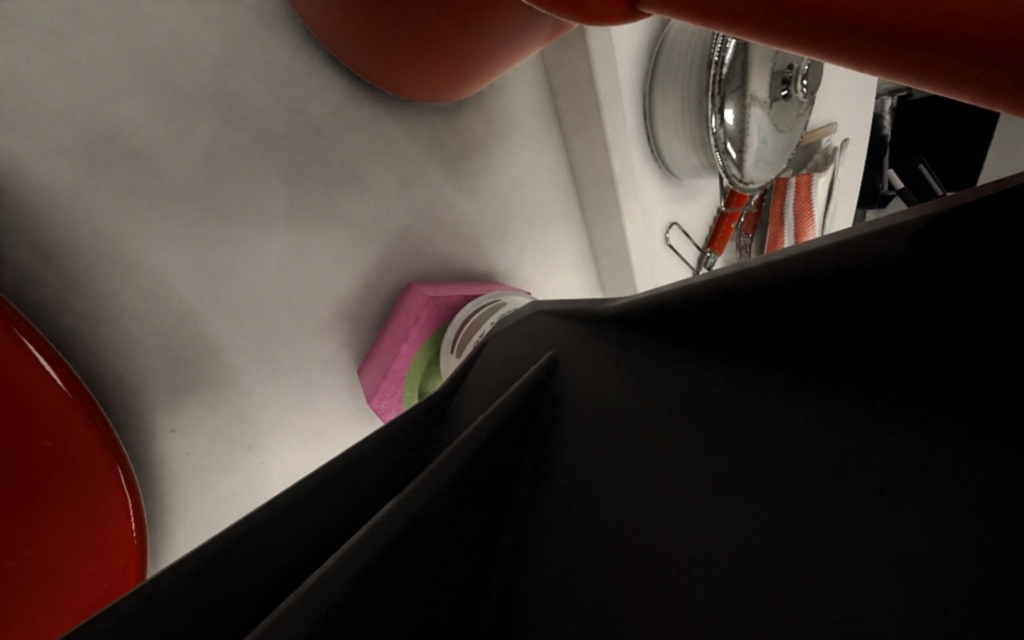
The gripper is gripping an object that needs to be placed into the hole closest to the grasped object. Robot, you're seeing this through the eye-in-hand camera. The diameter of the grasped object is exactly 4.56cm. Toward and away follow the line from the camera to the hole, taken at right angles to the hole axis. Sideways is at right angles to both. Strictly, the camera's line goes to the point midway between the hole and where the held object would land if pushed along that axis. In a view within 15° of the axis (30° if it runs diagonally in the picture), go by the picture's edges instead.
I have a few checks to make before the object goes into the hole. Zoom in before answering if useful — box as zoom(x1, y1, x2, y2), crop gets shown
zoom(300, 210, 660, 570)
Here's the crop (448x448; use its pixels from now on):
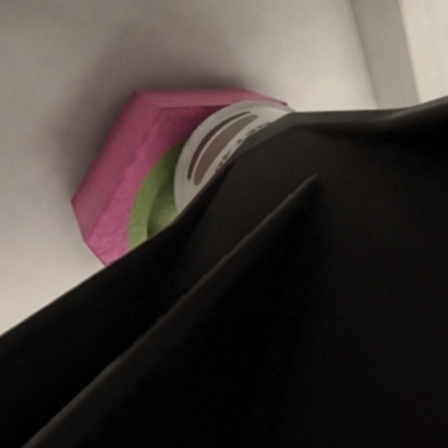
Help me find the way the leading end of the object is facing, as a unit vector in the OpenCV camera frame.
[-0.35, -0.12, 0.93]
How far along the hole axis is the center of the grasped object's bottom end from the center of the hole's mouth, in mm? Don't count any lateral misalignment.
9 mm
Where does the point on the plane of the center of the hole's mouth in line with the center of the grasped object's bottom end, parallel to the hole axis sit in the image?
(241, 171)
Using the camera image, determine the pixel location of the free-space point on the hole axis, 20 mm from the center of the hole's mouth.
(258, 247)
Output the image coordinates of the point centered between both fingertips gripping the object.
(332, 195)
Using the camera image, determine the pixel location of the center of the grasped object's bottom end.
(255, 181)
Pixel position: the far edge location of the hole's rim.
(269, 249)
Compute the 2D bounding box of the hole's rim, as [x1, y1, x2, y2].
[146, 141, 288, 286]
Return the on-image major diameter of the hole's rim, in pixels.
160
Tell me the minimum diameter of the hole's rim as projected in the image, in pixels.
125
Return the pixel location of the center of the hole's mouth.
(224, 215)
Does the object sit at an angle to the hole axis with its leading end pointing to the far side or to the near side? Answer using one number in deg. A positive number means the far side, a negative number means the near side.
13.8
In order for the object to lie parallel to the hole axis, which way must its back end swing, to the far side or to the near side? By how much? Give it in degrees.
13.8 deg to the far side
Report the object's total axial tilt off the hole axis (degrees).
13.8
